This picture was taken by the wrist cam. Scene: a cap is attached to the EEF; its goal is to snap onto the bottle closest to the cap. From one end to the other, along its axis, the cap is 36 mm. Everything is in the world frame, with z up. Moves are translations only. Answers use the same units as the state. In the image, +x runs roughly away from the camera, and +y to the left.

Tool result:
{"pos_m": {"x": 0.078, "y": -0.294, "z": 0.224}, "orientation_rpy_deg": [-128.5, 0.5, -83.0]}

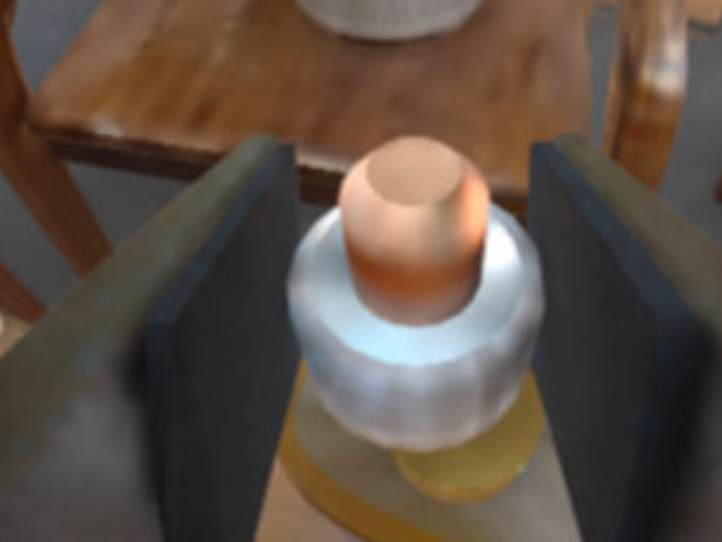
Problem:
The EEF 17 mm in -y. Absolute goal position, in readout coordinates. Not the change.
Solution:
{"x": 0.078, "y": -0.311, "z": 0.224}

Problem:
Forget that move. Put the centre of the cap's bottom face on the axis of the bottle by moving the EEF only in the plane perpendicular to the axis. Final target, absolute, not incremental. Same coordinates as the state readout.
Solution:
{"x": 0.074, "y": -0.302, "z": 0.224}
